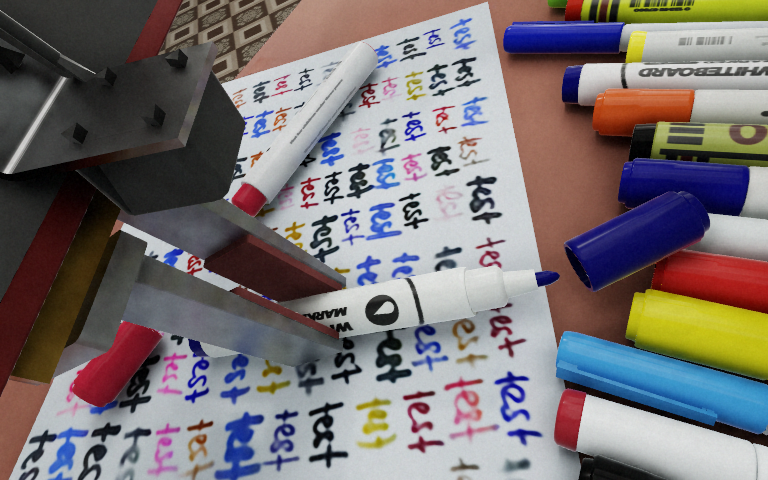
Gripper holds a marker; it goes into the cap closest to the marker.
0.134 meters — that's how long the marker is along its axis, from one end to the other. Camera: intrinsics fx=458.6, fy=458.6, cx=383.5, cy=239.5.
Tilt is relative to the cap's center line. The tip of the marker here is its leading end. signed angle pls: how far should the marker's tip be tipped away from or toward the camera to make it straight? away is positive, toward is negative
+8°
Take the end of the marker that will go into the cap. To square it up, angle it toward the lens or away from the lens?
Away from the lens
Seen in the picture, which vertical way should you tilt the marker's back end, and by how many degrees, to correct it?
Down, 17°
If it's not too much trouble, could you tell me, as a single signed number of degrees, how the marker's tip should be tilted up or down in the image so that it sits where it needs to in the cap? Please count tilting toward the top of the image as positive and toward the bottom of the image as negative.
+17°
